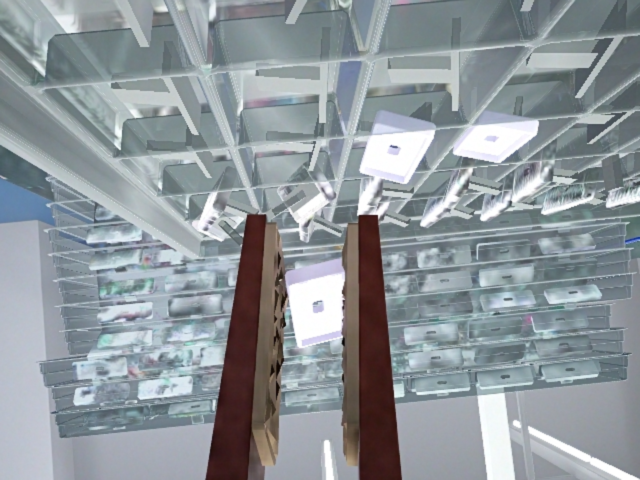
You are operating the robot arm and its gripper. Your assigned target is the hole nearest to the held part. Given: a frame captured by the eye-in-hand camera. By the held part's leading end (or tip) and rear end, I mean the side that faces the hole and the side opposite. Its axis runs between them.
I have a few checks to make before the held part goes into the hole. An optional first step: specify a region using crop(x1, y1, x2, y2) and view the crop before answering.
crop(80, 90, 430, 440)
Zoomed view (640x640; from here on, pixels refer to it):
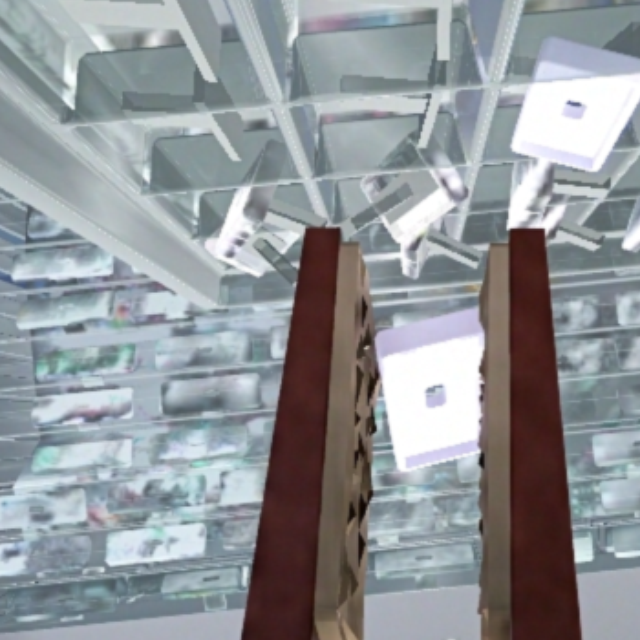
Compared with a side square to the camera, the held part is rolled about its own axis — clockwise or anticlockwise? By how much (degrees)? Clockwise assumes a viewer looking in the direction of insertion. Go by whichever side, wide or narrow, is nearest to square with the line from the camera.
Clockwise, 4 degrees
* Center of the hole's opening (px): x=389, y=139
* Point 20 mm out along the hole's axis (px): x=405, y=303
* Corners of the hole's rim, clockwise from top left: x=286, y=107, x=486, y=89, x=469, y=163, x=313, y=178
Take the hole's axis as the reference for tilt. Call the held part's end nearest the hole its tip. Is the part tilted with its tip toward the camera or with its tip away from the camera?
It's tilted 22° with its tip away from the camera.
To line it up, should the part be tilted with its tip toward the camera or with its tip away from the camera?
Tilt it 22° with its tip toward the camera.
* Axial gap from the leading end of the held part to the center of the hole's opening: 29.8 mm
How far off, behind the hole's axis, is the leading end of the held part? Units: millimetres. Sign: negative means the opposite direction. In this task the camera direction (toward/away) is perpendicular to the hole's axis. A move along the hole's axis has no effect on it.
2.3
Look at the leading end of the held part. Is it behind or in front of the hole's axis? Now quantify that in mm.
Behind, 2.3 mm
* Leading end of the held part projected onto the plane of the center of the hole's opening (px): x=408, y=141
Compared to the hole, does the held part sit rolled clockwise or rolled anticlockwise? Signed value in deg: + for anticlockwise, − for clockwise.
-1
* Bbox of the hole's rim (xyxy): [286, 89, 486, 178]
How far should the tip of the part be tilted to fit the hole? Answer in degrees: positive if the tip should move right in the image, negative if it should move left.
+9°
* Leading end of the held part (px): x=432, y=384
